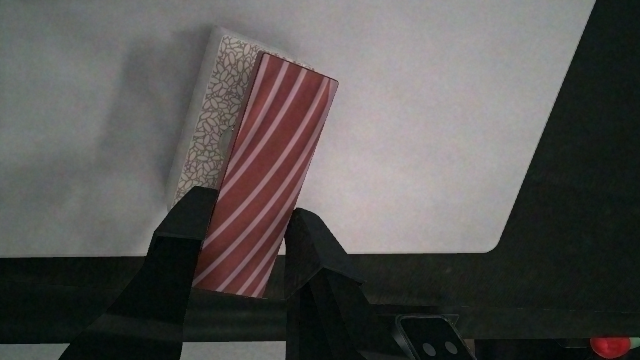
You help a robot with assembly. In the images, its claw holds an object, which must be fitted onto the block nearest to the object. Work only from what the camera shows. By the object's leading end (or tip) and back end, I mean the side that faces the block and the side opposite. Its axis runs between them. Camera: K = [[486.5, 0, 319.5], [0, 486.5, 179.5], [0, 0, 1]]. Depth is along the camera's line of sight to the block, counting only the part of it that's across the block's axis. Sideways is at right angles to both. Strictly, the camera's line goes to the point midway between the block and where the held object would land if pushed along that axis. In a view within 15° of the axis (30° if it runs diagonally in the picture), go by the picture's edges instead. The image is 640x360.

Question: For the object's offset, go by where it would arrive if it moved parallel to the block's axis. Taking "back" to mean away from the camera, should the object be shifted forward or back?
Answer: forward
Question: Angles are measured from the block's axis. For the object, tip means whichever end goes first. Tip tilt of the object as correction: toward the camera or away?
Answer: As correction, the tip should be tilted 8.6° toward the camera.
